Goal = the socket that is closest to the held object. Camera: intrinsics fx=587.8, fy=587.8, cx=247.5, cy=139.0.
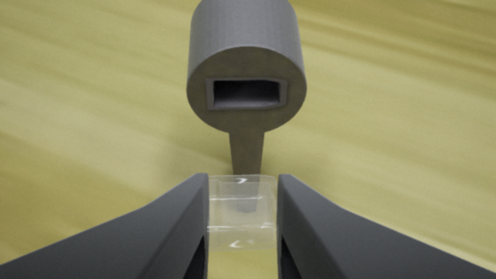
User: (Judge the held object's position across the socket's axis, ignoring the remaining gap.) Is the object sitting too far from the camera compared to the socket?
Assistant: No
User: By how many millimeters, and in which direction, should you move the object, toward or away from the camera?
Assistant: 0.7 mm away from the camera
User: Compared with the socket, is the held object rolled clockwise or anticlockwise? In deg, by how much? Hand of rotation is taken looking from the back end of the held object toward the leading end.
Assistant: Anticlockwise, 2°
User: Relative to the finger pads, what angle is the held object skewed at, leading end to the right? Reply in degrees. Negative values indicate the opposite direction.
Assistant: -1
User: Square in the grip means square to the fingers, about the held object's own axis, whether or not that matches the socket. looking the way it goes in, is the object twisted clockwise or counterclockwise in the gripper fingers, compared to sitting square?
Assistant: counterclockwise
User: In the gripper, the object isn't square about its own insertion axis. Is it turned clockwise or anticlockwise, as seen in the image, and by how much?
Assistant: anticlockwise, 2°
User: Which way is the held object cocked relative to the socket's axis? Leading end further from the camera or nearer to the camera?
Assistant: Further
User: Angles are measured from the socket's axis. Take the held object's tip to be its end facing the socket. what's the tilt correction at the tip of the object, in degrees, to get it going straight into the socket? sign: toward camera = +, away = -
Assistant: +5°
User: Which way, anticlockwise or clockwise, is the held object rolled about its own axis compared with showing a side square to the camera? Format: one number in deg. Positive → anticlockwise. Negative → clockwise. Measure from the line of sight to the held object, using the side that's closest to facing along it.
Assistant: +2
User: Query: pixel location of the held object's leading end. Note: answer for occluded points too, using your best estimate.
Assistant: (241, 183)
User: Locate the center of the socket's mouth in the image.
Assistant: (246, 93)
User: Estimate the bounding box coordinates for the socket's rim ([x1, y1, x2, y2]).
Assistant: [212, 80, 280, 107]
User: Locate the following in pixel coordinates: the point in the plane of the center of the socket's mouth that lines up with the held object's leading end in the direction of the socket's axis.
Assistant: (239, 92)
